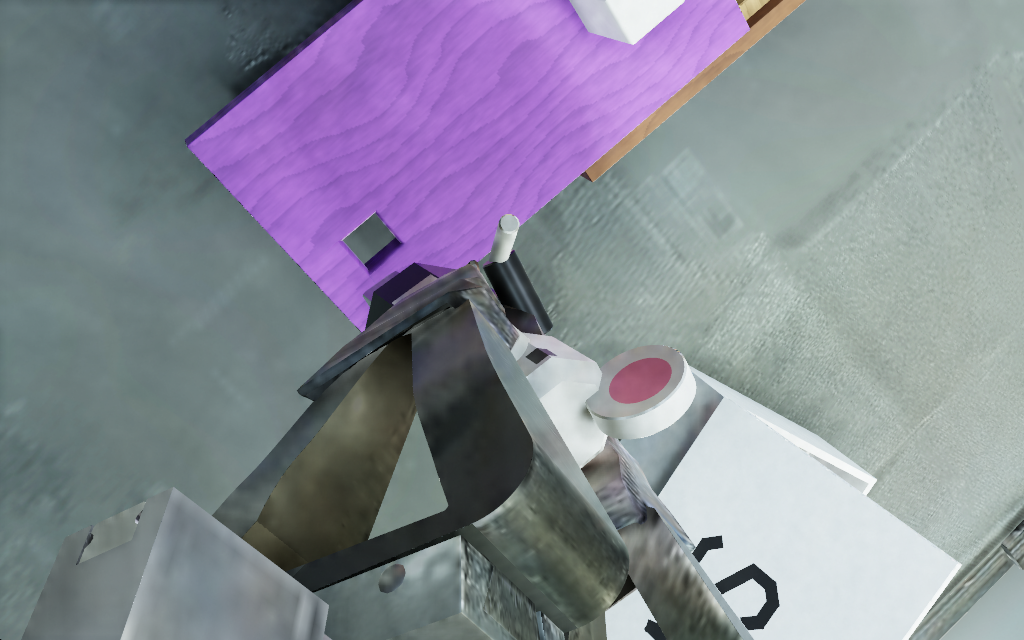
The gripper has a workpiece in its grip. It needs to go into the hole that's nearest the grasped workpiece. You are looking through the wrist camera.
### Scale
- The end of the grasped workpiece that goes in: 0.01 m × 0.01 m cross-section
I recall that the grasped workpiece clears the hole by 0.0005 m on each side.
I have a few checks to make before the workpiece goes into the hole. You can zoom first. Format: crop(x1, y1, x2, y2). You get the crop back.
crop(270, 160, 450, 340)
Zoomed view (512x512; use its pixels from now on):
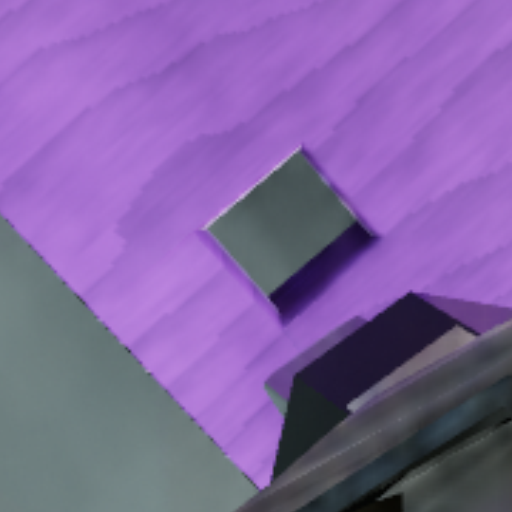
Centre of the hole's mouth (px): (292, 235)
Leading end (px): (323, 383)
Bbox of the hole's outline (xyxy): [203, 147, 379, 321]
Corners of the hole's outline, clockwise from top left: (203, 231), (303, 147), (379, 239), (282, 321)
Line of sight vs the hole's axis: 23 degrees
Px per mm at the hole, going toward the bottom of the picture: 10.4
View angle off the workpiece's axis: 26 degrees
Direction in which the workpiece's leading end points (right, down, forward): [-0.46, -0.28, 0.84]
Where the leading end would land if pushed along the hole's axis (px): (252, 290)
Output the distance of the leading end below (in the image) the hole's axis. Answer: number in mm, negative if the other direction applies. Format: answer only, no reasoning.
5
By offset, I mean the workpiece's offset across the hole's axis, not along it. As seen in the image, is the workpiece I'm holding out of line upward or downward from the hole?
downward
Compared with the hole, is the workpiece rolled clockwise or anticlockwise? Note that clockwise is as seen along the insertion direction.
Clockwise
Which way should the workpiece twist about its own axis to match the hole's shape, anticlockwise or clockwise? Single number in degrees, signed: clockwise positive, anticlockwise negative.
-8
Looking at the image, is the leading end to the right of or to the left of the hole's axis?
Left
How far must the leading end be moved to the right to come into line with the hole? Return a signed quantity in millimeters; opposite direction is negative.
4
